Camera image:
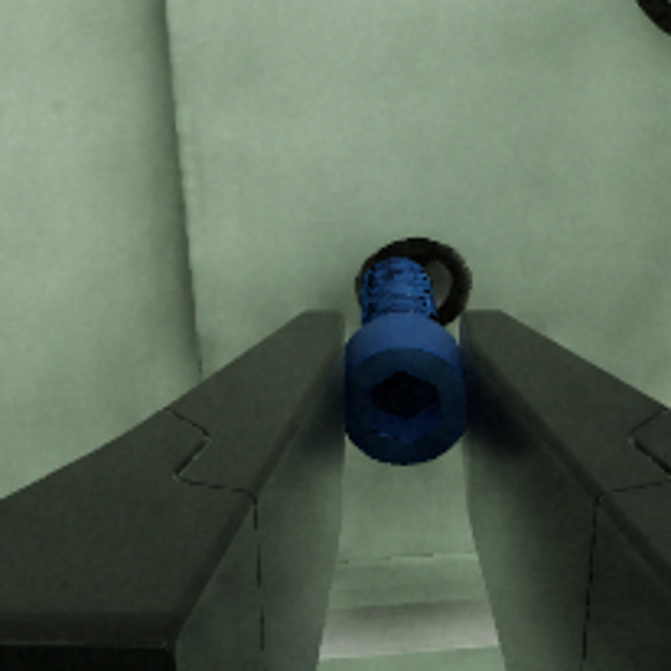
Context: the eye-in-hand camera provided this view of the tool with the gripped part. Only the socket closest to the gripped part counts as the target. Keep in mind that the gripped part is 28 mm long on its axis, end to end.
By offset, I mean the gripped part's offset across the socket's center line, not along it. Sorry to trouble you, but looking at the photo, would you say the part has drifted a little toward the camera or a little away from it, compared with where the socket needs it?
toward

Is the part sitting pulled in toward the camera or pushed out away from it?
Pulled in toward the camera, 1.1 mm.

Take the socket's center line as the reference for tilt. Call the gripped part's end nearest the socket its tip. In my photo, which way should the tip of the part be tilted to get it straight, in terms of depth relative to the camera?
Toward the camera

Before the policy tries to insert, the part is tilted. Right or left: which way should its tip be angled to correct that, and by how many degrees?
Left, 3 degrees

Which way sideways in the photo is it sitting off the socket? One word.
left

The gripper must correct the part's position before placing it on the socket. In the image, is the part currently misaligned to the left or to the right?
To the left

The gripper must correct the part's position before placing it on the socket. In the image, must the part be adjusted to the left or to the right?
To the right
